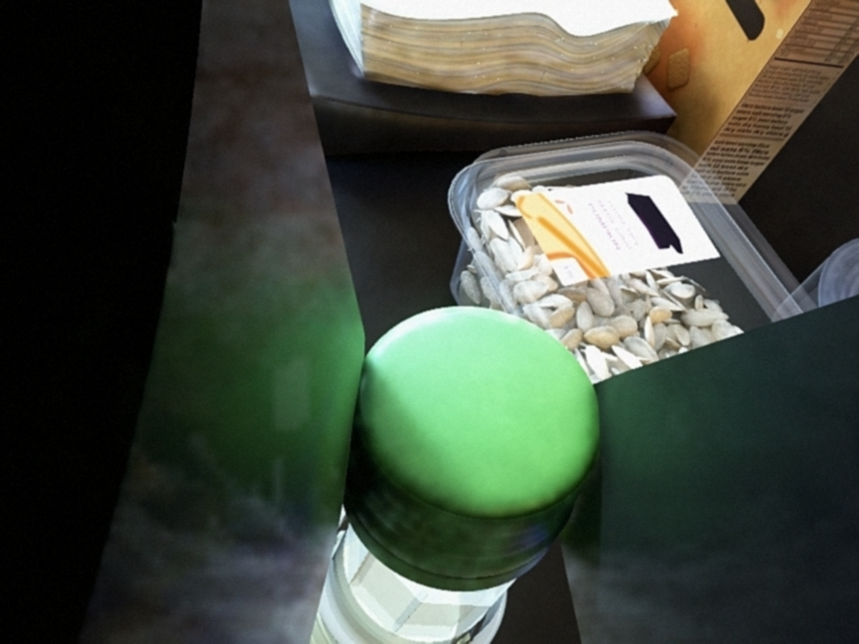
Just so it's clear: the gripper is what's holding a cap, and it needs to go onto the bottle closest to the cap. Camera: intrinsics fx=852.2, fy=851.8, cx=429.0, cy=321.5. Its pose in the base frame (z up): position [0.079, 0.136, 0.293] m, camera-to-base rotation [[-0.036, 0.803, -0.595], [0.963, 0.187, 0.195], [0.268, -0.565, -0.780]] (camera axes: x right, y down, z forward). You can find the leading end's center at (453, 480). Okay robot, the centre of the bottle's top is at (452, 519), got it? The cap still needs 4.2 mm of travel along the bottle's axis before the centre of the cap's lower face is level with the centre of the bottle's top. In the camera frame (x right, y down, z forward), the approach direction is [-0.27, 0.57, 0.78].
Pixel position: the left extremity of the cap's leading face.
(339, 473)
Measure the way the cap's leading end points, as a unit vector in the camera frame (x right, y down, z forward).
[-0.14, 0.61, 0.78]
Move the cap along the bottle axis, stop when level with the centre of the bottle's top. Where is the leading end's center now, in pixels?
(442, 495)
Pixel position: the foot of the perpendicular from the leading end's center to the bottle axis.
(463, 505)
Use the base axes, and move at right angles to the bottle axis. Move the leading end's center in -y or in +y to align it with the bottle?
+y
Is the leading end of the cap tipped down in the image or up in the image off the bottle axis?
down
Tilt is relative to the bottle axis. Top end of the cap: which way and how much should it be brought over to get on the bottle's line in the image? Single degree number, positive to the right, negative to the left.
7°
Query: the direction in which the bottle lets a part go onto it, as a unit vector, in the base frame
[0.00, 0.00, -1.00]
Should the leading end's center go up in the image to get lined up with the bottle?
no
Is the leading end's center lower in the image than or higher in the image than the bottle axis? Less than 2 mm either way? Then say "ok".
higher
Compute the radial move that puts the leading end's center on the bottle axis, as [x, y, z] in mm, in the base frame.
[2.8, 1.2, 0.0]
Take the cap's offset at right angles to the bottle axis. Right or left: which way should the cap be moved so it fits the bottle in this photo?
right
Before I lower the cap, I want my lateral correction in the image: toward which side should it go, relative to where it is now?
The right.
